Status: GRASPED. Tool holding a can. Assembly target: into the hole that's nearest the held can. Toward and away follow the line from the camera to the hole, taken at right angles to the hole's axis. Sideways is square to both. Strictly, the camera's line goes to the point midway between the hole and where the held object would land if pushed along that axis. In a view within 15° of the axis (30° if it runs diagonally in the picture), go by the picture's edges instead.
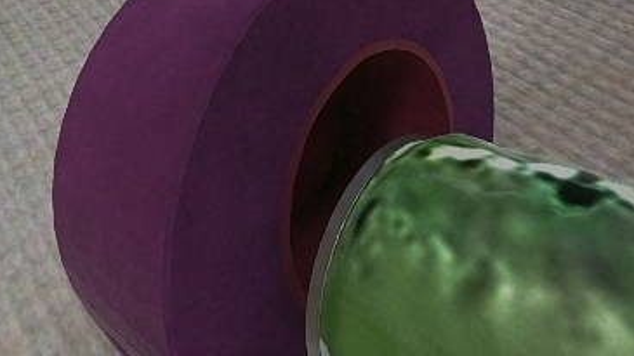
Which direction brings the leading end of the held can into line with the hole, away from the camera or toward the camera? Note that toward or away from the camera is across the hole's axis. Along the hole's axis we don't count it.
away

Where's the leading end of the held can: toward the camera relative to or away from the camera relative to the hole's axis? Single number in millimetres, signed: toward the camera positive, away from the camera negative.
7

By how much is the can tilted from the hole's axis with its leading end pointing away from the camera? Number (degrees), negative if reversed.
-1
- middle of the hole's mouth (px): (383, 179)
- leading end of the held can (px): (391, 260)
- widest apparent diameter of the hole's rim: 276 px
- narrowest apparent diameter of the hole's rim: 147 px
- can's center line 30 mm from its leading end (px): (537, 331)
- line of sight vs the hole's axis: 57 deg
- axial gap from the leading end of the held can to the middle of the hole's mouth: 12 mm
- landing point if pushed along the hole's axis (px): (345, 238)
